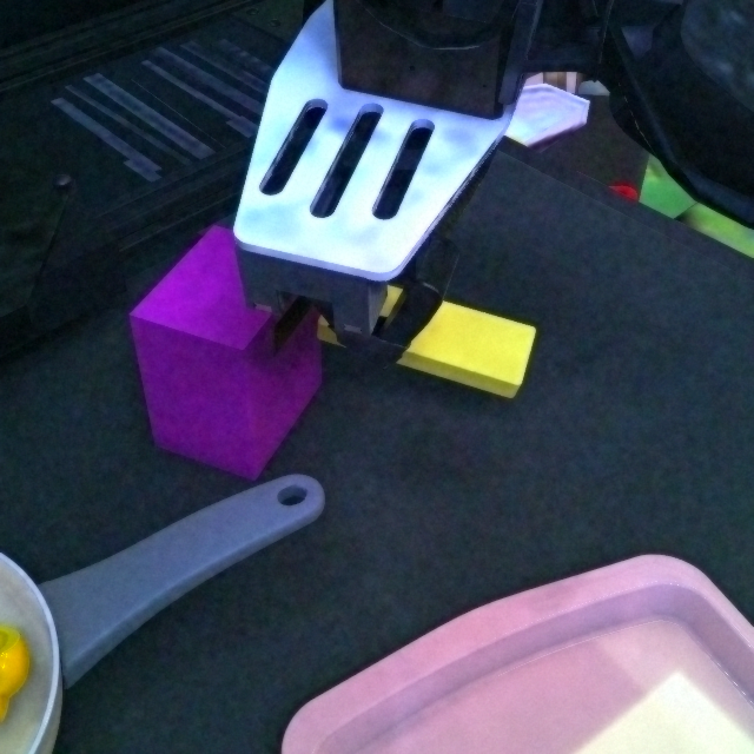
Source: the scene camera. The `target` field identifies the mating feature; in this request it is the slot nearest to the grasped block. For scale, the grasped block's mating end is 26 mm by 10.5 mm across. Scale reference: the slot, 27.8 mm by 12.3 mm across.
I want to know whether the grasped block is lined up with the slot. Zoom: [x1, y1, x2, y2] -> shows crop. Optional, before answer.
[190, 80, 620, 510]
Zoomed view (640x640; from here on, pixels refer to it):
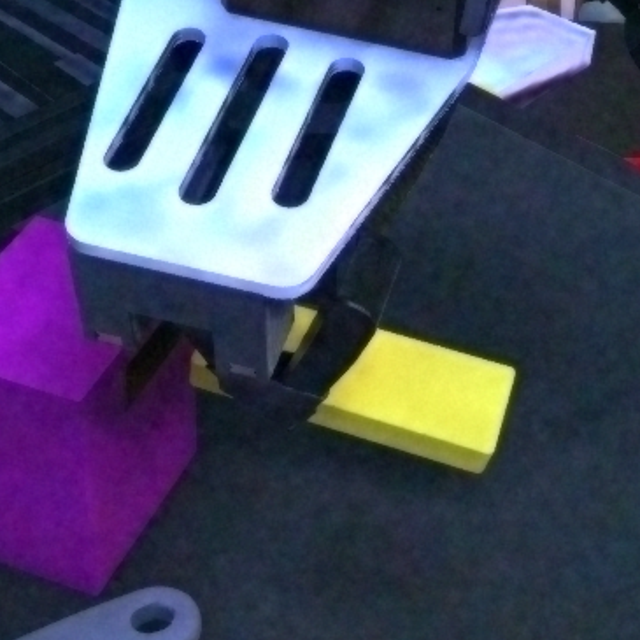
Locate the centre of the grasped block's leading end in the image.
(205, 333)
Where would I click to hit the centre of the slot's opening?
(153, 353)
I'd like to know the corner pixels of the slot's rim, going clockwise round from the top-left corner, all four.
(178, 300), (180, 339), (128, 408), (125, 368)
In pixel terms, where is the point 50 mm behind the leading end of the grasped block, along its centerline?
(396, 390)
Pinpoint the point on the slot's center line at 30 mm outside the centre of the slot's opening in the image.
(269, 388)
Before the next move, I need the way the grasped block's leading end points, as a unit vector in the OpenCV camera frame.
[-0.95, -0.29, 0.14]
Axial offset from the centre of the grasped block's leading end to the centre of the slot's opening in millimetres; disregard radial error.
4.1 mm
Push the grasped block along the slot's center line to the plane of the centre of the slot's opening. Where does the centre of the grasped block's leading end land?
(190, 329)
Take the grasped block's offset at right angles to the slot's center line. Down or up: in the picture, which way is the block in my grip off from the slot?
up
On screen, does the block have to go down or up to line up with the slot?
Down
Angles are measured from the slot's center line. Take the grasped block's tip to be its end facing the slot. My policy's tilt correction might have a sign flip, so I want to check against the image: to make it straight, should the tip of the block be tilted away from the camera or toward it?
The tip should be tilted away from the camera.
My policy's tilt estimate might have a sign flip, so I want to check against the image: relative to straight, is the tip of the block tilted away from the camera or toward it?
The tip is tilted toward the camera.
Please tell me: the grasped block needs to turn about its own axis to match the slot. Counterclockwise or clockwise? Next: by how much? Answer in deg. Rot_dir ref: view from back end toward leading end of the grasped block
Clockwise, 12°
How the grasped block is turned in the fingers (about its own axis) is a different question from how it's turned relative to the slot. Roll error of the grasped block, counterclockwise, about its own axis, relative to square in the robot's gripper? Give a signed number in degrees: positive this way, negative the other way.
3
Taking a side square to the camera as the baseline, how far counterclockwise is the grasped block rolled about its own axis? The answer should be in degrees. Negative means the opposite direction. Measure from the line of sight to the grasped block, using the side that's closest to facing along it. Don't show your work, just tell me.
-35
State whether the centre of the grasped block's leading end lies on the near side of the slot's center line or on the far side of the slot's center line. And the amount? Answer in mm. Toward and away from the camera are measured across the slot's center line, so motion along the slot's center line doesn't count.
Far side, 19.7 mm
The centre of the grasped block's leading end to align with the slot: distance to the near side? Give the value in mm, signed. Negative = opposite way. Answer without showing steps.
19.7
